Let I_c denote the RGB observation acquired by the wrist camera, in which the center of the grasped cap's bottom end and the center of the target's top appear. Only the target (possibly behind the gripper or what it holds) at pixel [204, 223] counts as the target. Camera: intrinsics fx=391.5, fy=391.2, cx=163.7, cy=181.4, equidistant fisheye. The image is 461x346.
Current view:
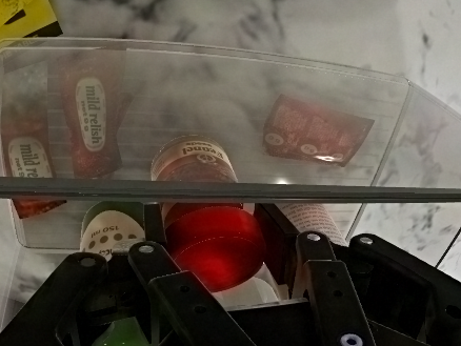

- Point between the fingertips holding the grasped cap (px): (207, 219)
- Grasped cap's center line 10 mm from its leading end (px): (214, 260)
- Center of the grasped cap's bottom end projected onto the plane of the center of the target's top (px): (201, 211)
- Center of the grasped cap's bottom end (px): (209, 242)
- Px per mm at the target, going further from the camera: 1.5

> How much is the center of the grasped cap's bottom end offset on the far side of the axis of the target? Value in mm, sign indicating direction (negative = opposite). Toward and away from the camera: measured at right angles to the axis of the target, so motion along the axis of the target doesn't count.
-8

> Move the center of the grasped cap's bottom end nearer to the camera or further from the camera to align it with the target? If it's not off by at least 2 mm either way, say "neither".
Further

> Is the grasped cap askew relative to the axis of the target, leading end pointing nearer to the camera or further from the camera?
Nearer
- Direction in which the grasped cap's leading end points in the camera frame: [-0.12, -0.67, 0.73]
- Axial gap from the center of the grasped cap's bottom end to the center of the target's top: 20 mm
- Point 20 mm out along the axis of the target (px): (212, 253)
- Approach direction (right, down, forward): [-0.10, -0.58, 0.81]
